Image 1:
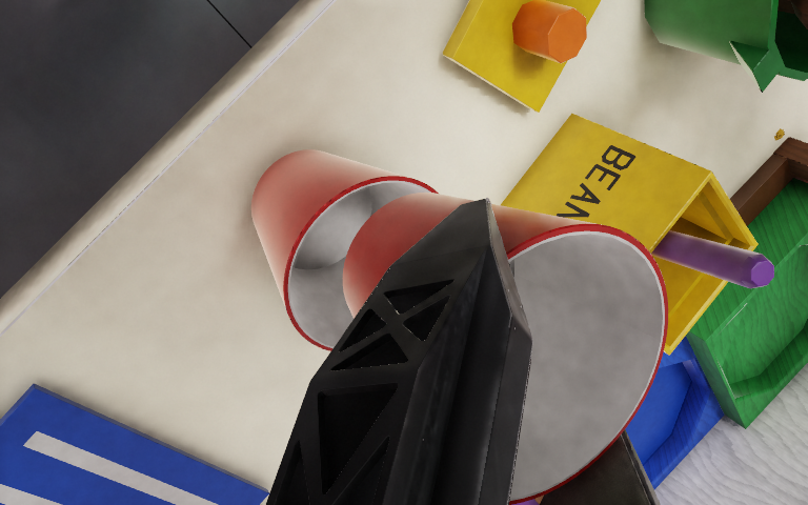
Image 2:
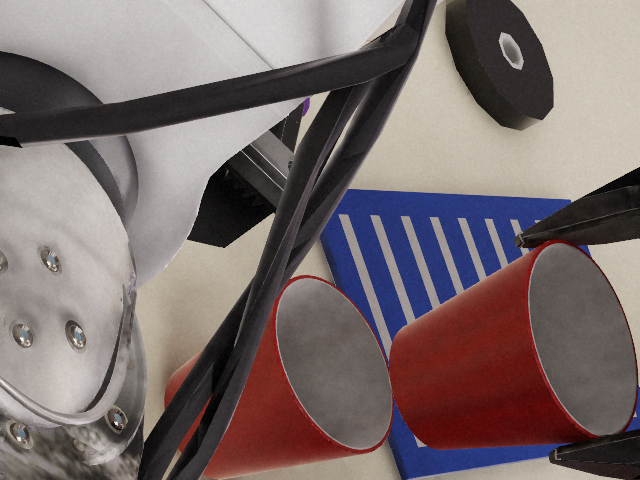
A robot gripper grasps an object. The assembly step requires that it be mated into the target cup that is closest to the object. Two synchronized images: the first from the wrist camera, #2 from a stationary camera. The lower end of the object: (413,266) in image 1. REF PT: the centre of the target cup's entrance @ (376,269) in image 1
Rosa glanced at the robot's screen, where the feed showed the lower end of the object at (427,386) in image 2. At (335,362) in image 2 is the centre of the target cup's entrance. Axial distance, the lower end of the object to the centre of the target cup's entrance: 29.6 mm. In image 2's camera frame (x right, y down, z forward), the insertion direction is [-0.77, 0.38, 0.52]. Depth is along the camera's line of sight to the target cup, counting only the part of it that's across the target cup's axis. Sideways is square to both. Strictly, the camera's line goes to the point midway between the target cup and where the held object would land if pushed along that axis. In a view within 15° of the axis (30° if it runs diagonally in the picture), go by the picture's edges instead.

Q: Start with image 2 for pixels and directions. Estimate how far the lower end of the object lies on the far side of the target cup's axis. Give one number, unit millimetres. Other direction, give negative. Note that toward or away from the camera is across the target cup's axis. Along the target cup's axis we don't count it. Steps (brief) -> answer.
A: Image 2: leading end at (427,386), target cup at (335,362)
Image 1: leading end at (413,266), target cup at (376,269)
Let g be the gap along the axis, d the offset away from image 2's camera, and s the offset downward in image 2
s ≈ 16.3 mm
In image 2 it looks 19.8 mm out along the axis: 0.85 g + 0.53 d - 0.01 s = 19.8
In image 1 it looks -6.2 mm across the axis (down is positive): 0.98 d + 0.2 s = -6.2
Solving: g = 29.5 mm, d = -9.7 mm
So: -9.7

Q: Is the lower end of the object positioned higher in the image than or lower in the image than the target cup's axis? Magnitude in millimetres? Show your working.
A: Leading end at (427,386), target cup at (335,362)
Gap along the axis ≈ 29.6 mm
Pushed straight in, it lands at (342,423)
Its miss has a component of 58.4 px toward the bottom of the picture
Scale that way ≈ 3.58 px/mm
Offset = 58.4 / 3.58 = 16.3 mm
So: lower, 16.3 mm
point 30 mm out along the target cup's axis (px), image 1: (435,324)
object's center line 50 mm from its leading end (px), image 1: (551,373)
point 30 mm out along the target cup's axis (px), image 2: (419,324)
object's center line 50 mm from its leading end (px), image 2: (584,339)
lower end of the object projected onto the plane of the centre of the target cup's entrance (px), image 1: (354,215)
